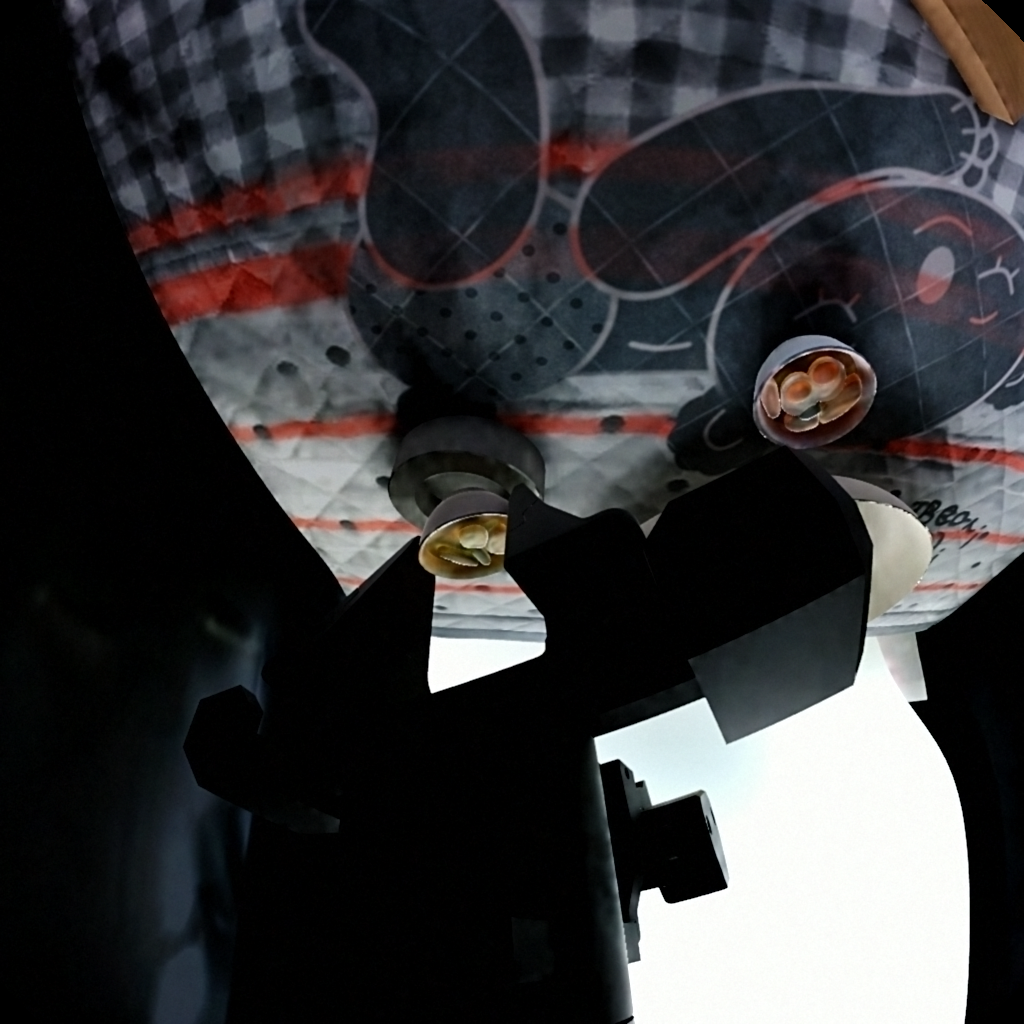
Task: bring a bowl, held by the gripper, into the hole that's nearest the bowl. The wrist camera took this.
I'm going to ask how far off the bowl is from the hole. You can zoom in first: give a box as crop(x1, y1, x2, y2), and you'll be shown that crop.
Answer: crop(390, 380, 620, 610)
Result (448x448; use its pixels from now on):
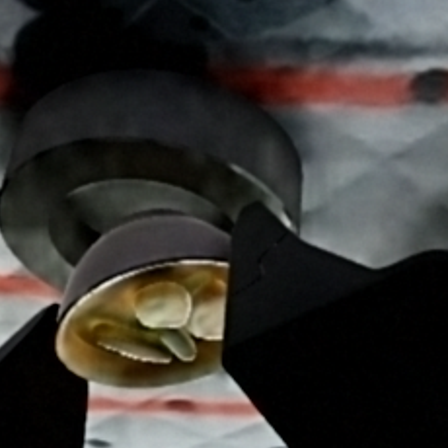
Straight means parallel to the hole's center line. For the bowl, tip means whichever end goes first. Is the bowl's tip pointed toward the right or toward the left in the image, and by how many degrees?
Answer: Toward the left, 17°
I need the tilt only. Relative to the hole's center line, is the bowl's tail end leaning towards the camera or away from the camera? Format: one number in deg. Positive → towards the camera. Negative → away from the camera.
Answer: +5
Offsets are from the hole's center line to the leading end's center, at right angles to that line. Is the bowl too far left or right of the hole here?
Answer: right
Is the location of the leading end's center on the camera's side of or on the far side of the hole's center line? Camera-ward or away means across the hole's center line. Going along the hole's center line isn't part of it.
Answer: Camera's side
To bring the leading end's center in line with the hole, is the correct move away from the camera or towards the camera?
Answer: Away
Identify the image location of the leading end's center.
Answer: (150, 244)
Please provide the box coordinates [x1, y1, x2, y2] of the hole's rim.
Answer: [47, 178, 243, 295]
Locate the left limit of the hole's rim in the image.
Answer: (47, 225)
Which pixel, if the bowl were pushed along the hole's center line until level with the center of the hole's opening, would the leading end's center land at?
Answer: (153, 225)
